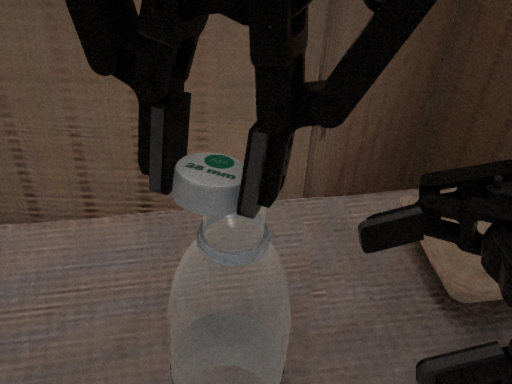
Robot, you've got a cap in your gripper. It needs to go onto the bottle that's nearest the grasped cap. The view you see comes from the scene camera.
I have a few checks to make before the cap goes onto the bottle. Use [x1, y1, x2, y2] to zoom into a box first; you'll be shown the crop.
[140, 110, 310, 280]
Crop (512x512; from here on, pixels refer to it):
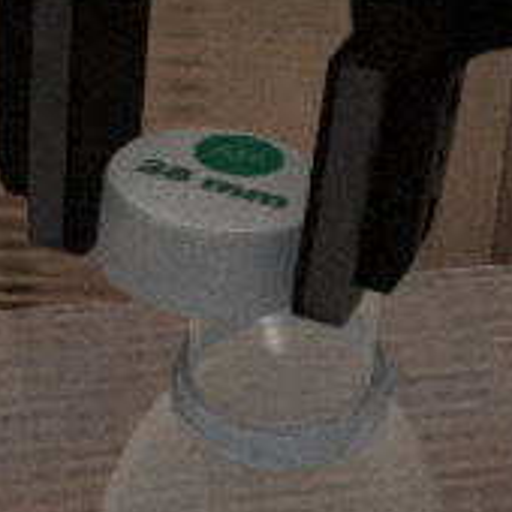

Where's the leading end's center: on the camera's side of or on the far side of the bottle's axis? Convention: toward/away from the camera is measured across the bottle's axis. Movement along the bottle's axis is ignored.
far side

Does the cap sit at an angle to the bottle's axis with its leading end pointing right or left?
left

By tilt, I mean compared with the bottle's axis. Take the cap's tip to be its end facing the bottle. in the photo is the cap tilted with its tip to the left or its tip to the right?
left

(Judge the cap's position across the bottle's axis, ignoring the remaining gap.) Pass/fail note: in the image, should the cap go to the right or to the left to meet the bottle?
To the right

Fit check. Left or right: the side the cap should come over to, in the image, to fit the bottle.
Right

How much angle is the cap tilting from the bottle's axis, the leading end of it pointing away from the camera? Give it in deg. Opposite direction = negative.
-10

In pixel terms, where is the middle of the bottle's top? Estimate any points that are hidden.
(285, 297)

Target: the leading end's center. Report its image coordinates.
(210, 260)

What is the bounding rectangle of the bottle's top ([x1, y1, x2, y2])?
[191, 236, 380, 363]

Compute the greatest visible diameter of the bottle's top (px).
189

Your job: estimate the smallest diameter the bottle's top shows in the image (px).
127

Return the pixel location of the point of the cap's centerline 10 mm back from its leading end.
(217, 195)

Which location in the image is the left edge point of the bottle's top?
(188, 296)

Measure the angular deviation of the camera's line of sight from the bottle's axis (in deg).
48

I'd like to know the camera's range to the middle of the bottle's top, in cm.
21.8 cm

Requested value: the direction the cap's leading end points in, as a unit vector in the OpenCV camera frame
[-0.13, 0.86, 0.49]

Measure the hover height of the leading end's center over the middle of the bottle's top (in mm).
4.8

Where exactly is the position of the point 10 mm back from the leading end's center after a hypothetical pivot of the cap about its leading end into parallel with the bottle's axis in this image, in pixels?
(210, 203)

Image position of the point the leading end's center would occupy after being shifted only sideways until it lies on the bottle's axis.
(285, 271)

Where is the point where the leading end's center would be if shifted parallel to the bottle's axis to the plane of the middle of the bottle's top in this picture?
(211, 286)
